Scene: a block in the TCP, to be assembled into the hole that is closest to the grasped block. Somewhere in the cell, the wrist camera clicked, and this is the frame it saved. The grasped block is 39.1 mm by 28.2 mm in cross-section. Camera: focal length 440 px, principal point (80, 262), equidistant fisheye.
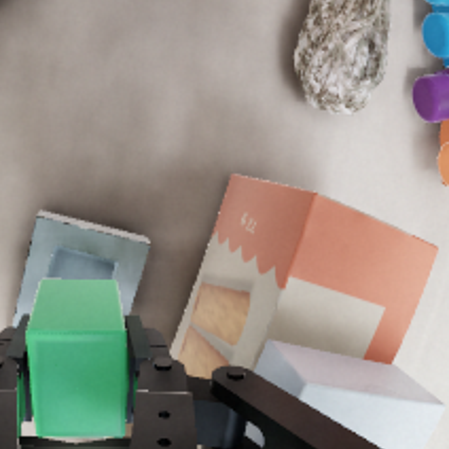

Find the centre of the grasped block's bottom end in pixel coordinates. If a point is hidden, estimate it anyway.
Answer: (80, 326)
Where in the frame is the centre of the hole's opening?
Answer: (76, 296)
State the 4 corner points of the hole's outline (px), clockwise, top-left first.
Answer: (54, 244), (120, 261), (97, 343), (34, 328)
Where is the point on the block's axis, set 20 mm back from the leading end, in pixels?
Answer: (79, 355)
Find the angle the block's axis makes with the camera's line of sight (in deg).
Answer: 28
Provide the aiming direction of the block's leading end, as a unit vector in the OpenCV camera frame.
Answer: [0.01, -0.33, 0.94]
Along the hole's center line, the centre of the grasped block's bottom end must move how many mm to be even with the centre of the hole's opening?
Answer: Unclear at this size: about 23 to 43 mm. A closer look would help.
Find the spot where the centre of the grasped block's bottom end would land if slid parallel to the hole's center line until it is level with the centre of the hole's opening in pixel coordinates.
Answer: (81, 296)
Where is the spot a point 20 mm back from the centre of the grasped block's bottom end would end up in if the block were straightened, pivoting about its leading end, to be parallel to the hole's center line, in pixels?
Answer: (80, 351)
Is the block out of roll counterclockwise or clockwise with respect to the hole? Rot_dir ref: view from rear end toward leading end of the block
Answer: Counterclockwise
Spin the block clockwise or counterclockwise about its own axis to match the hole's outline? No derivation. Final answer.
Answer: Clockwise
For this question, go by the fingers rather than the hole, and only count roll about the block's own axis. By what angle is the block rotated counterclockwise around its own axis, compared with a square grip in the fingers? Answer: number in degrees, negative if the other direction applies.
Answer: 2
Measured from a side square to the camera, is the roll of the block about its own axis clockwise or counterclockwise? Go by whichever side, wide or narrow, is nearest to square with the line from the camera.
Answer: Counterclockwise
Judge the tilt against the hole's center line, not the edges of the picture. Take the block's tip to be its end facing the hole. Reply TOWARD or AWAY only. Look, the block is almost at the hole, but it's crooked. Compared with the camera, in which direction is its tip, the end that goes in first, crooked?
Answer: TOWARD
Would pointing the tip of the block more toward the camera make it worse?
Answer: Yes
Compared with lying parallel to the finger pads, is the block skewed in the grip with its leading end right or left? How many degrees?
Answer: 0°
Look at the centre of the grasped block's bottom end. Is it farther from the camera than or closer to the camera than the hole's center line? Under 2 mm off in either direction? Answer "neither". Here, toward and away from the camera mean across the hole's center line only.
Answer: neither
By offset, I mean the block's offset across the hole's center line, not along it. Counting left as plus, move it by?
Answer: 2 mm
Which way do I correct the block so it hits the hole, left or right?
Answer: left
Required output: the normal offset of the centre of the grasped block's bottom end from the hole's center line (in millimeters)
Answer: 2
